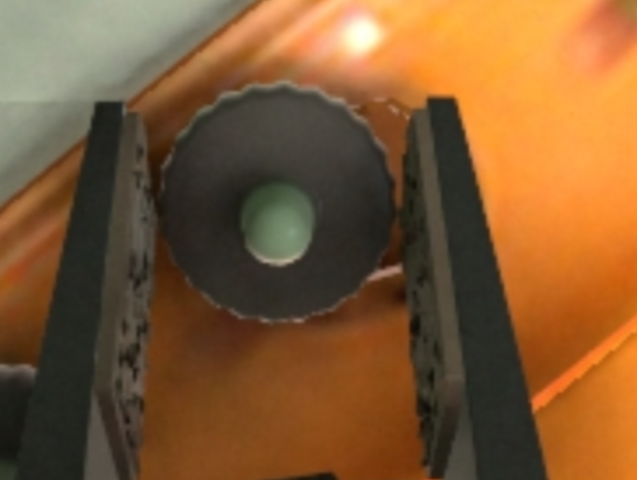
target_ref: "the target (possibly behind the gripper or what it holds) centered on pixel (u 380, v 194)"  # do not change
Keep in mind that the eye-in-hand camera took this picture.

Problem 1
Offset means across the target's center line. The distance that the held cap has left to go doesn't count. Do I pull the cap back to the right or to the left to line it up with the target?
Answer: right

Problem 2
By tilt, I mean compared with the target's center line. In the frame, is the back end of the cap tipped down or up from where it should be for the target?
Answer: down

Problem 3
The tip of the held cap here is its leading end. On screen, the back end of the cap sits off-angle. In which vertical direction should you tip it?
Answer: Up
